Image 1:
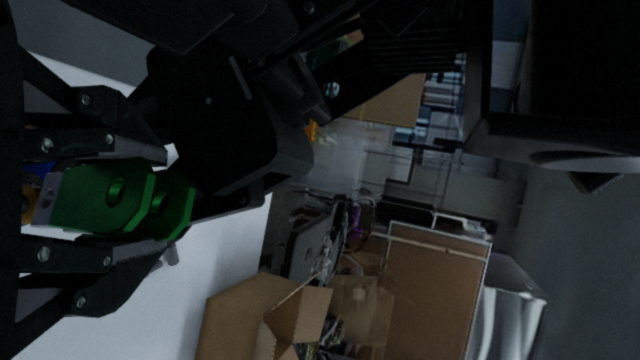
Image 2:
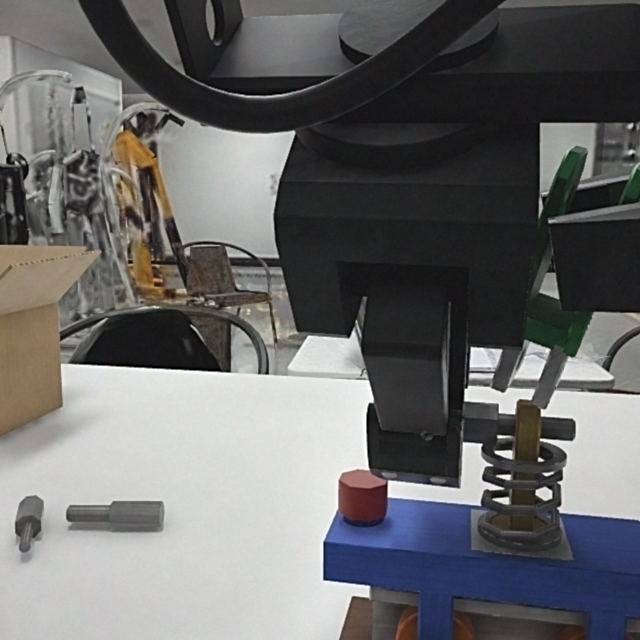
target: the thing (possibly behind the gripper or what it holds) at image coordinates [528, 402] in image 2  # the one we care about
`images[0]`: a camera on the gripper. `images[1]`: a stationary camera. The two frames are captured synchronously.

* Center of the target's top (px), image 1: [43, 207]
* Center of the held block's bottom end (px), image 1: [59, 204]
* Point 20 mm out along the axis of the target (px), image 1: [75, 217]
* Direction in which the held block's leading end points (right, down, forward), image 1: [-0.87, 0.06, 0.49]
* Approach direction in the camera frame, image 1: [-0.94, -0.20, 0.26]
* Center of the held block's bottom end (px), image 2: [524, 384]
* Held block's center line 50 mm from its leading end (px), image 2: [575, 251]
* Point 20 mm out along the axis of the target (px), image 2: [532, 346]
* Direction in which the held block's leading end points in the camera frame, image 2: [-0.19, 0.88, 0.43]
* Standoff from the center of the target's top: 7 mm
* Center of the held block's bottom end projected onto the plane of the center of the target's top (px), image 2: [523, 404]
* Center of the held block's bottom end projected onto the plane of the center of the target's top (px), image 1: [49, 200]
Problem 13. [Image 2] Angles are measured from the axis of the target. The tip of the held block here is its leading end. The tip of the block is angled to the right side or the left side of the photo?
It is angled to the left side.
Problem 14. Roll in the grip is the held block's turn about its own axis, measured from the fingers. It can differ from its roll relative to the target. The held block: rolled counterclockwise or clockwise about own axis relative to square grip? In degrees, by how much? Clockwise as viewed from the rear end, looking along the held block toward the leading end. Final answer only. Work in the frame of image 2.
Clockwise, 14 deg
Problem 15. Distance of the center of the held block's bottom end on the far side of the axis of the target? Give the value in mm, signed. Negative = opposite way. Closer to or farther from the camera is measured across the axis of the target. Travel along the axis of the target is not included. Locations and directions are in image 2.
-4
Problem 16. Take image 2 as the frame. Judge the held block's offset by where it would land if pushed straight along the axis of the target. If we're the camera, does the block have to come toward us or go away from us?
away from us
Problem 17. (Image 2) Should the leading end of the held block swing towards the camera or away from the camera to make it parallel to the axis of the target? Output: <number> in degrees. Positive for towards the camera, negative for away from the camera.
13
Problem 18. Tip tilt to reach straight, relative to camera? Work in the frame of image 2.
13° toward the camera.
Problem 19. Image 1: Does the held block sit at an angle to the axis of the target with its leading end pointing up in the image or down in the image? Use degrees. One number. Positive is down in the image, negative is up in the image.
9
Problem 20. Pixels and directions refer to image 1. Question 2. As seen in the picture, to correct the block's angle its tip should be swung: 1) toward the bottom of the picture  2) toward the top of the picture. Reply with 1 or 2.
2
